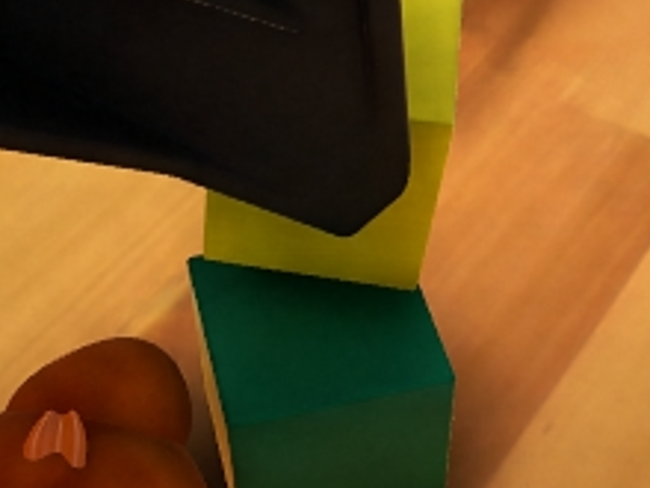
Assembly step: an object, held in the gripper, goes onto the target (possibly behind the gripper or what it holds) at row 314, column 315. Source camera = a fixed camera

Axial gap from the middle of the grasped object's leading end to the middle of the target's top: 3.1 mm
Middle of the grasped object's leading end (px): [321, 199]
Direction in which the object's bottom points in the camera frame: [-0.11, 0.68, 0.72]
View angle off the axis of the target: 40°

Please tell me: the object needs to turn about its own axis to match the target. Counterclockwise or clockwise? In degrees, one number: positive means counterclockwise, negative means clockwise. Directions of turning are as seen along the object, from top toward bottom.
20

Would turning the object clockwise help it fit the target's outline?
No.
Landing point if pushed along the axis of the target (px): [321, 214]
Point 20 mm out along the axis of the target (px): [311, 207]

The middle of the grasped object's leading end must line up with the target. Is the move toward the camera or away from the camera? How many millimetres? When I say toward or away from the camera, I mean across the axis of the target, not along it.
Toward, 18.0 mm
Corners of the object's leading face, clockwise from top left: [236, 114], [428, 144], [416, 293], [201, 261]
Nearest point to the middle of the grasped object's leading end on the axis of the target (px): [315, 299]

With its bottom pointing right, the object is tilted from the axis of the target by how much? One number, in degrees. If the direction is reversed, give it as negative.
-7

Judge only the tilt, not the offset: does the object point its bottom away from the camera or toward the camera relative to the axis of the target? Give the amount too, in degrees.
Toward, 1°
